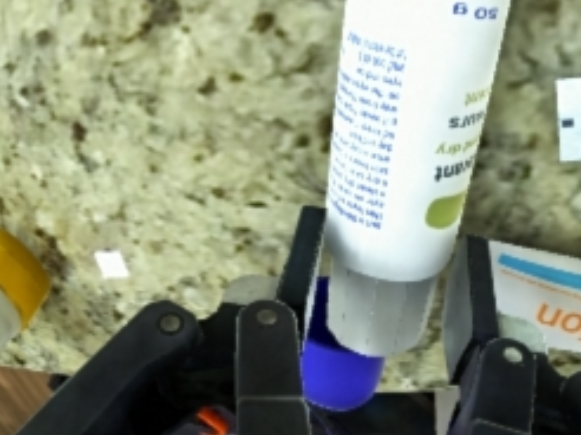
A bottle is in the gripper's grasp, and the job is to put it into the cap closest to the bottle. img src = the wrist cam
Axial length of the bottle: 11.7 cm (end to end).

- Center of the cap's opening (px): (342, 311)
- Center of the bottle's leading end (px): (376, 318)
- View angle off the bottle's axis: 44 degrees
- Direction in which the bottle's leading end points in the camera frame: [-0.15, 0.80, 0.58]
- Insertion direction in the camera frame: [-0.16, 0.81, 0.56]
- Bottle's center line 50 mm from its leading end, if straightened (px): (398, 187)
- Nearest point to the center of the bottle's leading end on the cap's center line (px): (344, 296)
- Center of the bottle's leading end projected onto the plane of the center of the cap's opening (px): (373, 333)
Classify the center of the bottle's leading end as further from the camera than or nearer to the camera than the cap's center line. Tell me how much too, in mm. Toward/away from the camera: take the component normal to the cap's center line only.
Nearer, 8.4 mm
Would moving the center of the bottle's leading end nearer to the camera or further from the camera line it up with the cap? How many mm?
Further, 8.4 mm
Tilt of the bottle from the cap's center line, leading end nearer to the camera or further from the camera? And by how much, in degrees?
Further, 1 degree
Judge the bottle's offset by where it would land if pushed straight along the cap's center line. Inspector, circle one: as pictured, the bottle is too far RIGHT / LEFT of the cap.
Right
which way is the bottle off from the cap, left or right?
right
